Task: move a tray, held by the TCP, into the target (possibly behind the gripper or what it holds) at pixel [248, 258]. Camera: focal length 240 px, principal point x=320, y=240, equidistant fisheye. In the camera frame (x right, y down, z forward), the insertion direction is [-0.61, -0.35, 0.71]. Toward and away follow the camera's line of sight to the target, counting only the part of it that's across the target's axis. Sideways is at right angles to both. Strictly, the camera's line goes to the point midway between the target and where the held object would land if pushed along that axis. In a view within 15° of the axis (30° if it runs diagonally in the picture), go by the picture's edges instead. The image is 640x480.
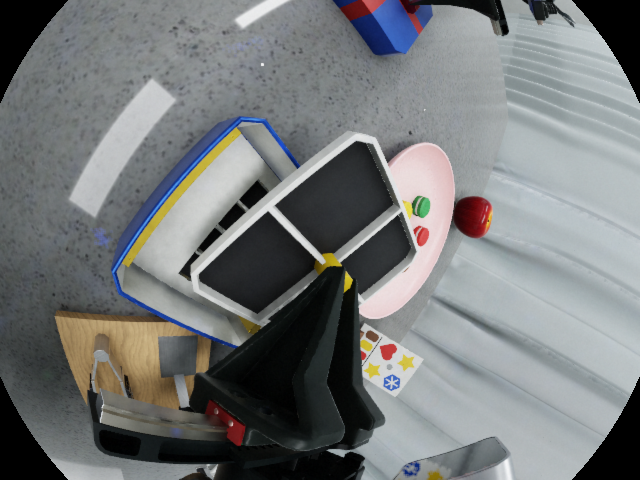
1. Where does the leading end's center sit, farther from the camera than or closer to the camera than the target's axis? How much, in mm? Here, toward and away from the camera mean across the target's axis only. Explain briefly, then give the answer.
Leading end at x=323, y=259, target at x=248, y=258
Gap along the axis ≈ 21.2 mm
Pushed straight in, it lands at x=302, y=245
Its miss has a component of 34.4 px farther from the camera
Scale that way ≈ 1.31 px/mm
Offset = 34.4 / 1.31 = 26.3 mm
So: 26.3 mm farther

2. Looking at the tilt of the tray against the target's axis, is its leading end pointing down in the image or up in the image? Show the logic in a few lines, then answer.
Leading end at x=323, y=259
10 mm back along its center line: x=330, y=270
If it were straight, that would be at x=334, y=266
The difference has a component of 5.1 px down in the image
At about 1.81 px/mm, that's 5.1 / 1.81 = 2.8 mm
Its back end leans asin(2.8 / 10) = 16° that way, so its leading end points up in the image
So: Up

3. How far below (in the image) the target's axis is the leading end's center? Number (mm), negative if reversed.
-26.8

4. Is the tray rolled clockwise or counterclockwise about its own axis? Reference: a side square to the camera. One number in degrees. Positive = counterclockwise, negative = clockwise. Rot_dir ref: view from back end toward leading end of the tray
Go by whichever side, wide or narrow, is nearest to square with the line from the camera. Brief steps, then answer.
Across its leading end, its midline runs from x=254, y=313 to x=394, y=200
Square to the camera, that would run from x=247, y=309 to x=397, y=208
So it's rolled about 7° counterclockwise
So: 7
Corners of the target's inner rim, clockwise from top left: x=254, y=109, x=349, y=238, x=253, y=353, x=107, y=284
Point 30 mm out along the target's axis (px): x=272, y=284
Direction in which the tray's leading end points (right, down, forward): [-0.40, -0.55, 0.74]
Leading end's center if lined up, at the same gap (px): x=264, y=275
